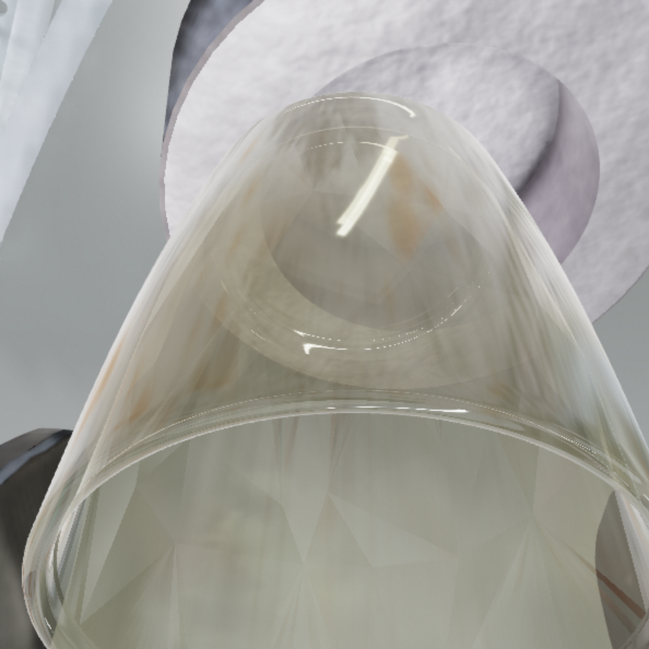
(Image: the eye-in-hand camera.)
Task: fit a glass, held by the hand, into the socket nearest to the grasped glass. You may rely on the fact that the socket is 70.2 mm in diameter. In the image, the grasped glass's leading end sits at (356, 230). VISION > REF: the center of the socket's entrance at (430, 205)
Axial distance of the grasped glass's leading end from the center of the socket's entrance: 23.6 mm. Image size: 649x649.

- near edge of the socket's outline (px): (400, 49)
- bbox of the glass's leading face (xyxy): [203, 88, 509, 343]
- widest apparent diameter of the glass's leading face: 307 px
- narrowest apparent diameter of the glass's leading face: 254 px
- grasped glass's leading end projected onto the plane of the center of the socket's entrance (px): (344, 160)
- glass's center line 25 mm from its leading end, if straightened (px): (371, 323)
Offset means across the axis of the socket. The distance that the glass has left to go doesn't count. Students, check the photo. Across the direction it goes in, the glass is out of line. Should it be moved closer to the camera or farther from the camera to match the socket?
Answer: Farther
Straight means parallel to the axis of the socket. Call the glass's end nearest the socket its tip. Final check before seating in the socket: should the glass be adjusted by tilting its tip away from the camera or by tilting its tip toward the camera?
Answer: It should be adjusted by tilting its tip 2° toward the camera.
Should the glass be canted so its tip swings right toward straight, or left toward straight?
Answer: Left
